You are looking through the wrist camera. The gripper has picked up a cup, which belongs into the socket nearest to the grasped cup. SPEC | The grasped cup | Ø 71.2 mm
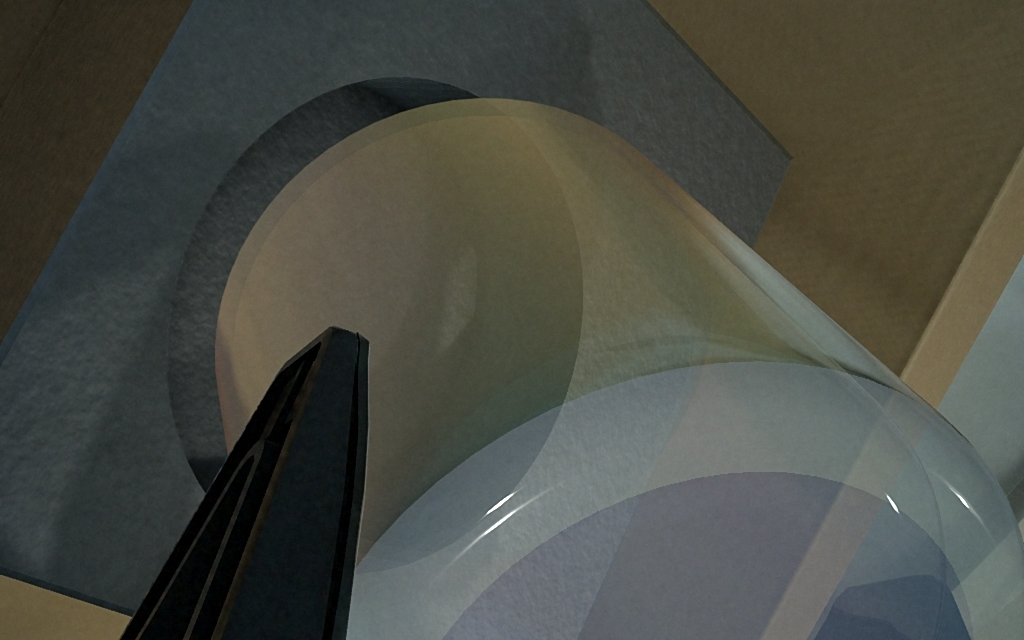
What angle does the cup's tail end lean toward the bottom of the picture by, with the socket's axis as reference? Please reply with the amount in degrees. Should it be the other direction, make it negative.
19
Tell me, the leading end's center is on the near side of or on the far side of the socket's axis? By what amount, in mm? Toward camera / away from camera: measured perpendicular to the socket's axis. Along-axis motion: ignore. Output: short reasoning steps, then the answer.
Leading end at (475, 349), socket at (402, 331)
Gap along the axis ≈ 18.4 mm
Pushed straight in, it lands at (399, 327)
Its miss has a component of 3.9 px to the near side
Scale that way ≈ 5.27 px/mm
Offset = 3.9 / 5.27 = 0.7 mm
Answer: 0.7 mm to the near side
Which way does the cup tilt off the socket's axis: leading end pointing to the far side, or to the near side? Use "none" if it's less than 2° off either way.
far side
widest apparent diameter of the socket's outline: 505 px
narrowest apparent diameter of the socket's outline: 405 px
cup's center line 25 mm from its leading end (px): (521, 431)
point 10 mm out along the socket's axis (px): (441, 343)
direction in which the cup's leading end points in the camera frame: [-0.25, -0.38, 0.89]
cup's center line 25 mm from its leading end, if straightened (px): (600, 385)
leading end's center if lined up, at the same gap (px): (478, 354)
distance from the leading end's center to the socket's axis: 0.9 mm
